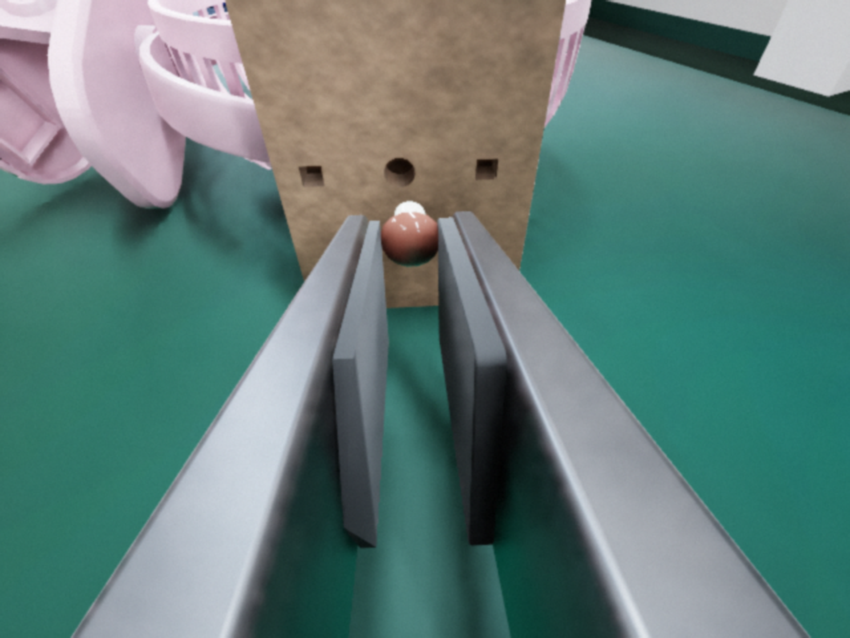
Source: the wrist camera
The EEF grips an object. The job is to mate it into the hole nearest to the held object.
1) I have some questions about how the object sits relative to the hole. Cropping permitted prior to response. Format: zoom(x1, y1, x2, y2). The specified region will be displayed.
zoom(320, 140, 460, 280)
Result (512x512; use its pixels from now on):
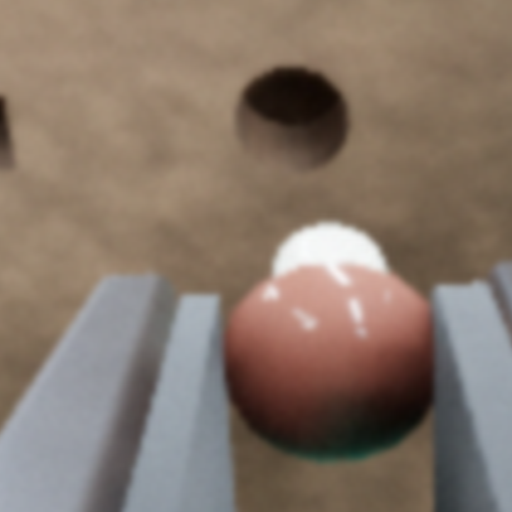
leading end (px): x=329, y=276
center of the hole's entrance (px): x=292, y=122
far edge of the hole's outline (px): x=294, y=174
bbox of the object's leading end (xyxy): [273, 225, 385, 324]
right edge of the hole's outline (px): x=349, y=121
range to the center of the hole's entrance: 11.4 cm
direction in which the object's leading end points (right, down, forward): [-0.05, -0.70, 0.71]
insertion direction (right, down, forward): [-0.05, -0.71, 0.71]
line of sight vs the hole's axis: 26°
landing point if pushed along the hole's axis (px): x=322, y=122
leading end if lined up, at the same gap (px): x=294, y=276
